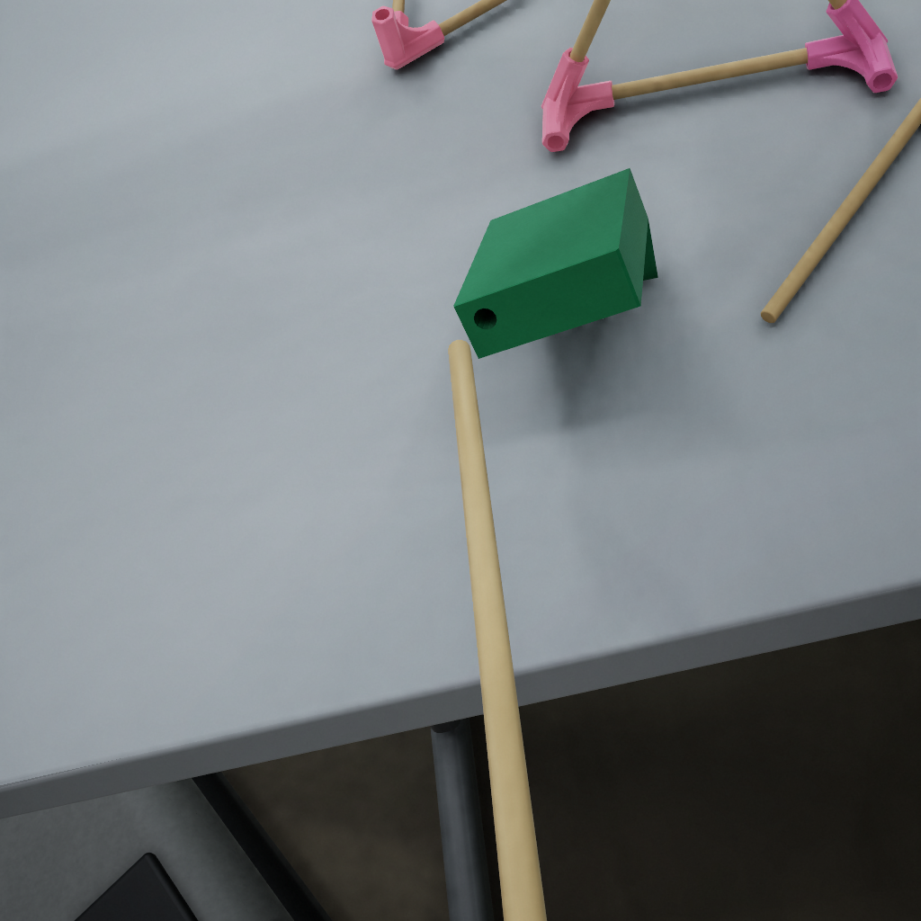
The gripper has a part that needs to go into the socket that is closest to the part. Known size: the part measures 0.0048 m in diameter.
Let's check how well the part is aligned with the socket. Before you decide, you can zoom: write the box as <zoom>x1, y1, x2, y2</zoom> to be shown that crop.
<zoom>320, 180, 560, 420</zoom>
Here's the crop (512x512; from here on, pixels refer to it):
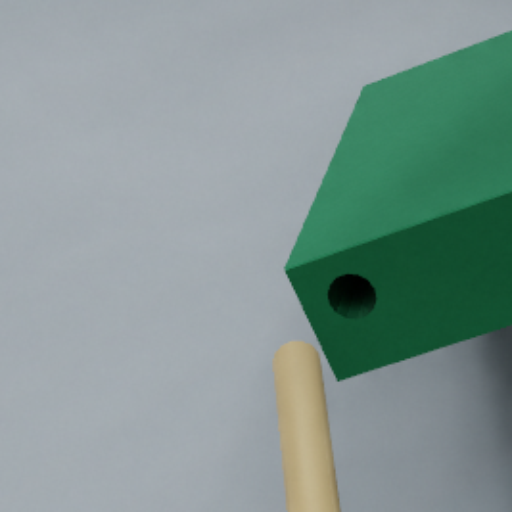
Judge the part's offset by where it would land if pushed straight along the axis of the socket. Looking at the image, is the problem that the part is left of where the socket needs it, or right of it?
It's left of it.
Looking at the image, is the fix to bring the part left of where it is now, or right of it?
The fix is to bring it right.
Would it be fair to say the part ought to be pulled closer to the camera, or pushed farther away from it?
pushed
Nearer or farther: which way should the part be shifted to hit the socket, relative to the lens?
Farther
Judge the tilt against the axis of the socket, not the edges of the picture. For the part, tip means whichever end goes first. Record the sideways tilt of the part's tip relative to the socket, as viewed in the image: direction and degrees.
Left, 14°
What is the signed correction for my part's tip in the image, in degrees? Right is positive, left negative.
14°
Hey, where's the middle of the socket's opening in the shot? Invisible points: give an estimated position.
(351, 296)
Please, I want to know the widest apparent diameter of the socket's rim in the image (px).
49
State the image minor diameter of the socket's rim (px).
44
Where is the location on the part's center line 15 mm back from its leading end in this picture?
(305, 440)
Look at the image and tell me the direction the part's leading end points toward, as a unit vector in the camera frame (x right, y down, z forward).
[-0.06, -0.59, 0.81]
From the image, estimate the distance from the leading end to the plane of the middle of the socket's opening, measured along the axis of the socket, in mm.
32.3
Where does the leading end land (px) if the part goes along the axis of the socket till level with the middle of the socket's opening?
(348, 227)
